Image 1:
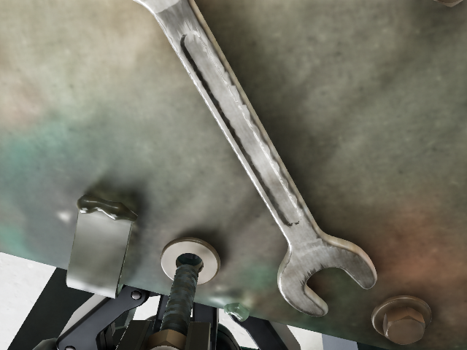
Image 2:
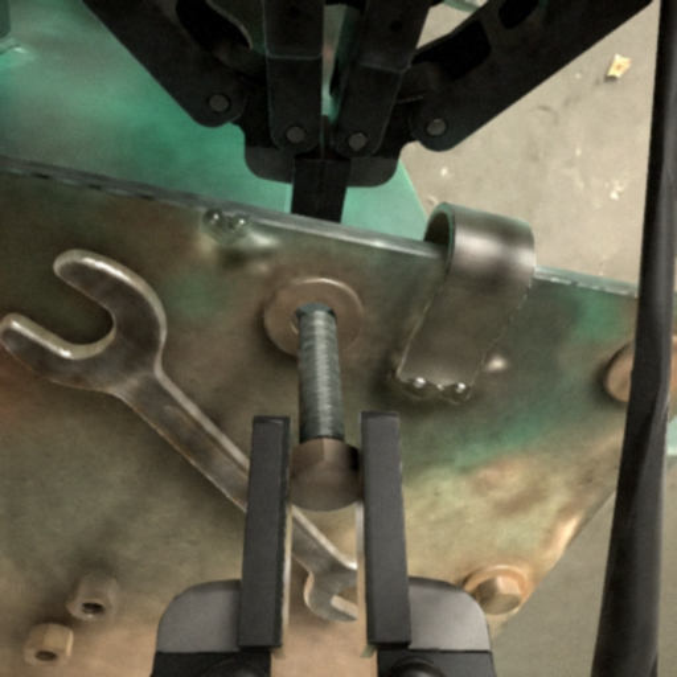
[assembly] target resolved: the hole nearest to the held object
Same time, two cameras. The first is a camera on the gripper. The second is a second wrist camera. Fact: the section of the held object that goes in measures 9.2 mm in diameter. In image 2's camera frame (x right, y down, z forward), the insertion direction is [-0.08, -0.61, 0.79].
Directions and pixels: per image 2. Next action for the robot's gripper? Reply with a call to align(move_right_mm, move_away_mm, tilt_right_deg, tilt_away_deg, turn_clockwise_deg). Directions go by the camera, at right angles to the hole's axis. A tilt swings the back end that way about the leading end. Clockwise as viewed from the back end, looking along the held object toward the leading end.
align(-0.6, 1.7, 1, -5, 0)
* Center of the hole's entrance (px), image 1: (189, 264)
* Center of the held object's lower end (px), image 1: (187, 272)
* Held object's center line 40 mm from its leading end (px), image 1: (169, 347)
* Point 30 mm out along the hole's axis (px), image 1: (176, 320)
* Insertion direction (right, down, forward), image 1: [0.07, -0.48, 0.87]
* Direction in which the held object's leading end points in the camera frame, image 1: [0.05, -0.40, 0.91]
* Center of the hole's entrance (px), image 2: (314, 321)
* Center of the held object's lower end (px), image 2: (316, 323)
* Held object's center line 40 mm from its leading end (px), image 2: (322, 462)
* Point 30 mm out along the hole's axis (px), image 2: (320, 407)
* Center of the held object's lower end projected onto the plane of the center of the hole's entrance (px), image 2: (316, 315)
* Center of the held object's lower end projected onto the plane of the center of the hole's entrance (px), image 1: (188, 267)
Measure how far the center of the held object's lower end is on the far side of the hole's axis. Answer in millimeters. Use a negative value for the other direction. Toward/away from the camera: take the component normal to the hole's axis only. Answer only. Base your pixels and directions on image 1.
1.8
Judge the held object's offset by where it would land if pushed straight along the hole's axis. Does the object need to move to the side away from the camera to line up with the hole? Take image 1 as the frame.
No
